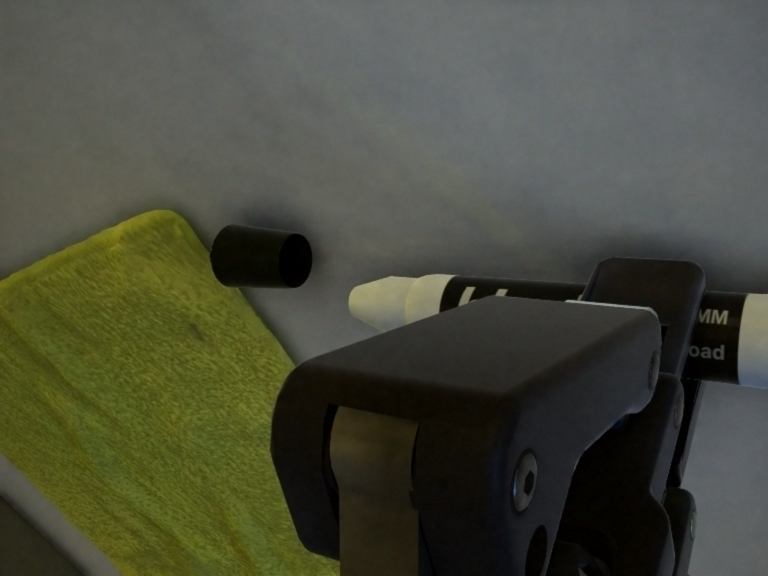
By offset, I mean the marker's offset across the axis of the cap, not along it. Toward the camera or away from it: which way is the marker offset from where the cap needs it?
Away

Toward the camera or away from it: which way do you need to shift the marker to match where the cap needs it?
Toward

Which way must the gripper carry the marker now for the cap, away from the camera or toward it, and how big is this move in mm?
Toward the camera, 1.3 mm.

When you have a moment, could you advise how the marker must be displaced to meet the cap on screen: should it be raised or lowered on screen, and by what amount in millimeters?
Raised, 9.2 mm
